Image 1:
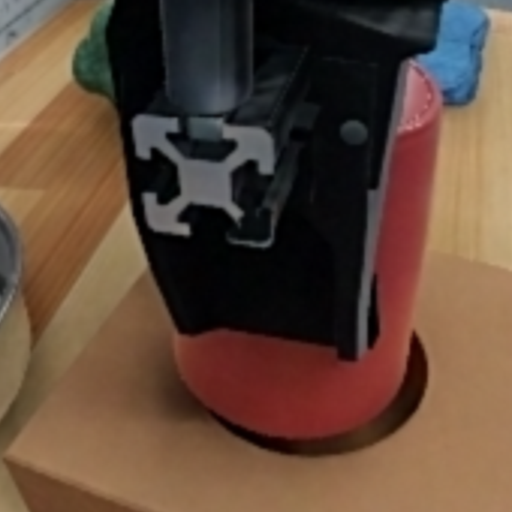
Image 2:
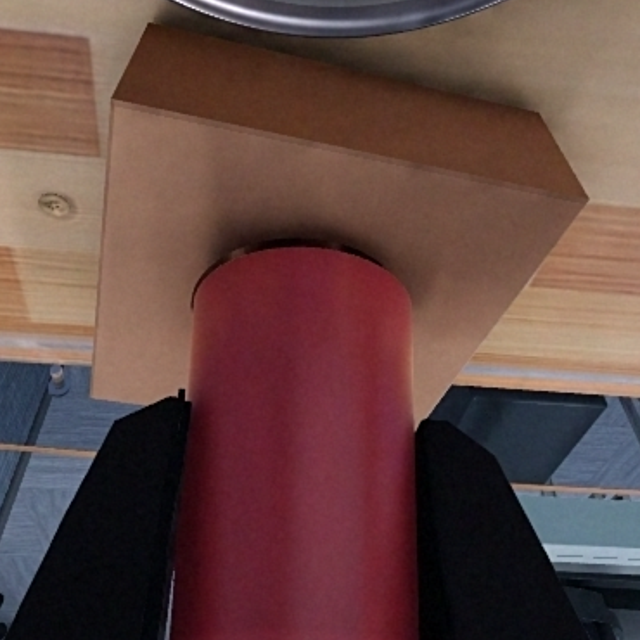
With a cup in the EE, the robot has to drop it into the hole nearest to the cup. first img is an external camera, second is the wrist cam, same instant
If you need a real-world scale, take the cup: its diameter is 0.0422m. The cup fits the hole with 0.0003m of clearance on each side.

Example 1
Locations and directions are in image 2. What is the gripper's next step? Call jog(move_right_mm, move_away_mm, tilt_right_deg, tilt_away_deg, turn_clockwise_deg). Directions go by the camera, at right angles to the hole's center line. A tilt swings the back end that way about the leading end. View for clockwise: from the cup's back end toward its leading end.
jog(-1.0, 3.8, 1, -6, 0)
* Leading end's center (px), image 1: (291, 343)
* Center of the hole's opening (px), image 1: (311, 360)
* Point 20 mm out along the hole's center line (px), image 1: (312, 276)
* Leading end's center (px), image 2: (302, 313)
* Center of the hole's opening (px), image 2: (297, 312)
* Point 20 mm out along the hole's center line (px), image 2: (296, 406)
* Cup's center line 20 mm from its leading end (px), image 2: (299, 417)
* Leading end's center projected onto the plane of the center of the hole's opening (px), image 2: (302, 300)
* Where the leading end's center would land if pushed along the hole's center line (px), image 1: (291, 355)
